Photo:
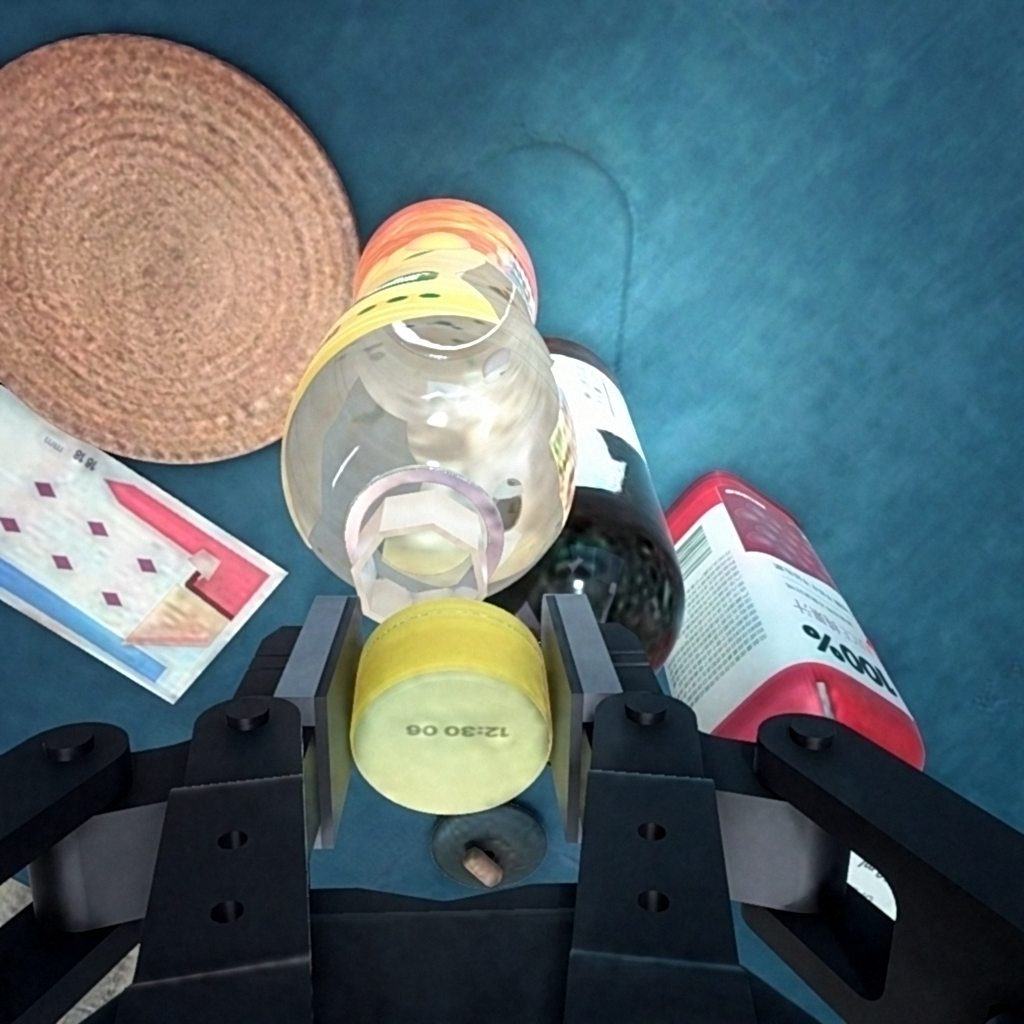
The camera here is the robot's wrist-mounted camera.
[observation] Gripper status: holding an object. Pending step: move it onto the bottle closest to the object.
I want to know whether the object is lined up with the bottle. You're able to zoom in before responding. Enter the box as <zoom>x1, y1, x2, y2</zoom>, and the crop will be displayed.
<zoom>300, 440, 680, 820</zoom>
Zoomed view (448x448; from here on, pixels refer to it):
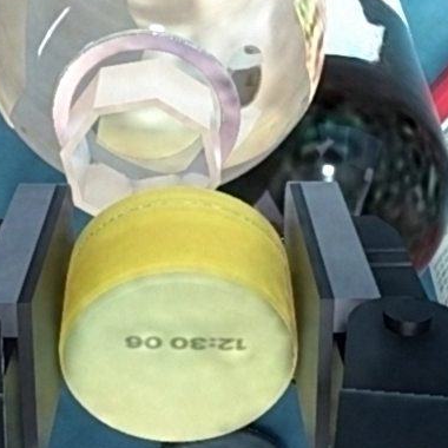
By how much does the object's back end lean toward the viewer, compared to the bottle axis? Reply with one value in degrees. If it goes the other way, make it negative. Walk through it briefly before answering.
If it were straight, the object would be seen about 38° from end-on
It's seen about 40° from end-on
Its back end leans 40 - 38 = 2° away from the viewer, so its leading end points toward the viewer
Final answer: -2
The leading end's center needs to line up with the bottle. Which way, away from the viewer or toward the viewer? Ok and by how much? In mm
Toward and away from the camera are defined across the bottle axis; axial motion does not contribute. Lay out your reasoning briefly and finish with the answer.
Leading end at (179, 273), bottle at (141, 168)
Gap along the axis ≈ 22.5 mm
Pushed straight on, it lands at (182, 183)
Its miss has a component of 13.1 px away from the viewer
Scale that way ≈ 5.42 px/mm
Offset = 13.1 / 5.42 = 2.4 mm
Final answer: 2.4 mm toward
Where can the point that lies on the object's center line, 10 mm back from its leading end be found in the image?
(178, 323)
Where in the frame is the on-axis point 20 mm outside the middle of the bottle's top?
(133, 245)
